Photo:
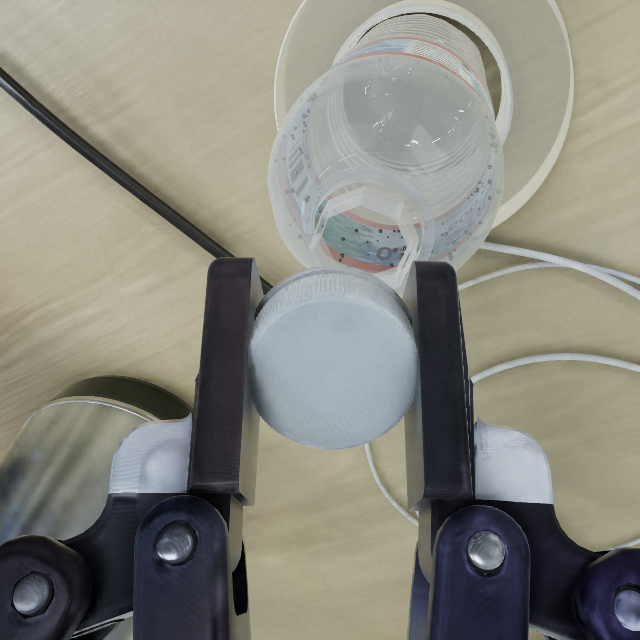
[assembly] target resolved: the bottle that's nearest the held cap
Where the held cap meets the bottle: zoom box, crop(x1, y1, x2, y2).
crop(140, 110, 530, 500)
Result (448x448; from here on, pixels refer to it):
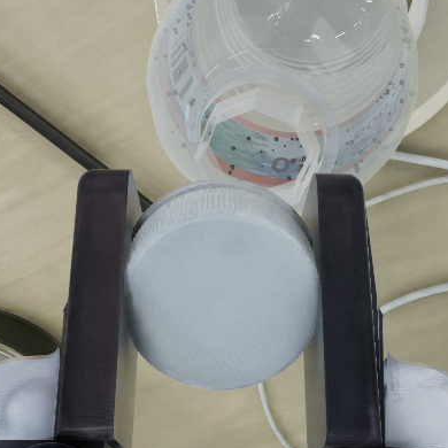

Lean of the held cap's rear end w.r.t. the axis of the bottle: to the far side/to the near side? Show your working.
If it were straight, the held cap would be seen about 34° from end-on
It's seen about 24° from end-on
Its rear end leans 34 - 24 = 10° to the near side, so its leading end points to the far side
So: near side

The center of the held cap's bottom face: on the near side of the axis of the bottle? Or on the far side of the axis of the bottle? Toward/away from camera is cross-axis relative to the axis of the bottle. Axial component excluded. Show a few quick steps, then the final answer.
Leading end at [220, 269], bottle at [254, 161]
Gap along the axis ≈ 34.6 mm
Pushed straight on, it lands at [251, 173]
Its miss has a component of 11.6 px to the far side
Scale that way ≈ 4.83 px/mm
Offset = 11.6 / 4.83 = 2.4 mm
So: far side

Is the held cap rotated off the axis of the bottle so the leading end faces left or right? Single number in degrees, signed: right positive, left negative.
-7
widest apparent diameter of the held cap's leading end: 192 px
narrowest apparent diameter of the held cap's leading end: 175 px
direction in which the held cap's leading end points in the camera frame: [0.02, -0.37, 0.93]
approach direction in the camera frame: [0.19, -0.50, 0.85]
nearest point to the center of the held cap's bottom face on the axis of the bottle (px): [223, 256]
